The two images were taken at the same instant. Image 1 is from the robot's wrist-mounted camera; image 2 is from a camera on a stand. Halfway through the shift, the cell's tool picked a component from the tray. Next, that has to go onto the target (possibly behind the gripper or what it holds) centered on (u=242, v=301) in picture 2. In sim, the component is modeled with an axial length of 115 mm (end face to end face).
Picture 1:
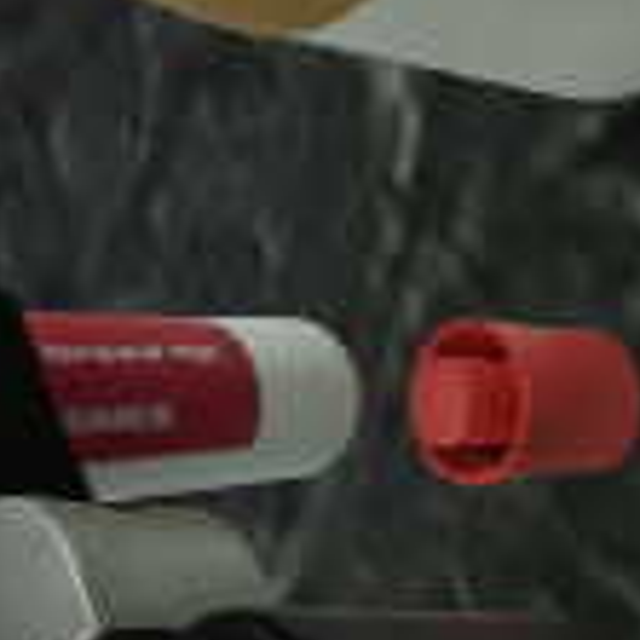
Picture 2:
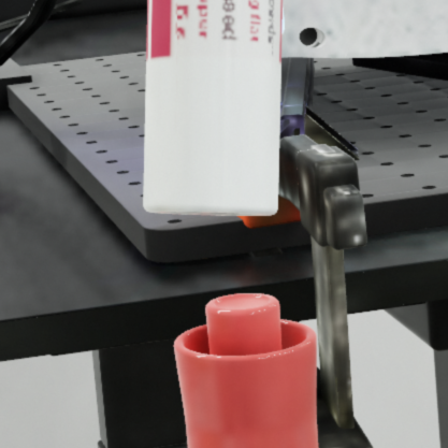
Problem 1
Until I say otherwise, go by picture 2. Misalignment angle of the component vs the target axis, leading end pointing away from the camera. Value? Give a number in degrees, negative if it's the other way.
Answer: -14.0

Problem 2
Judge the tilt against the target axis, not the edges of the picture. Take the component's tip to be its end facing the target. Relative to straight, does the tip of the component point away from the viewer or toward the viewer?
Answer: toward

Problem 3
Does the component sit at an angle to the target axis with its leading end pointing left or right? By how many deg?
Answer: left, 5.6°

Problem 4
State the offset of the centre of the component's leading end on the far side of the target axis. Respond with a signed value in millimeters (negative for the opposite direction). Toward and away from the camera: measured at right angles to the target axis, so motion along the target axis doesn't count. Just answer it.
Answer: -7.8
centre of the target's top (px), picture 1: (437, 402)
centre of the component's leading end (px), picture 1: (296, 397)
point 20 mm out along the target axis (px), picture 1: (304, 404)
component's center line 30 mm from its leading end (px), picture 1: (120, 406)
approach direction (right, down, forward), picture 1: [0.73, 0.11, 0.68]
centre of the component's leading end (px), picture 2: (210, 213)
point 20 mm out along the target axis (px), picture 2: (230, 151)
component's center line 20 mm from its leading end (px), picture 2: (213, 55)
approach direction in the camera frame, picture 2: [0.08, 0.99, 0.15]
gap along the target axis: 13.7 mm
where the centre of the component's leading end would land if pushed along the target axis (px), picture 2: (218, 319)
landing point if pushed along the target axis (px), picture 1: (385, 396)

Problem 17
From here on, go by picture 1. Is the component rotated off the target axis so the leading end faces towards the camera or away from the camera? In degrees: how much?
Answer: away, 15.0°

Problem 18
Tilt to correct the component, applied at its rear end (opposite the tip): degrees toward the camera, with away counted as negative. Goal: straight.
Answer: -15.0°
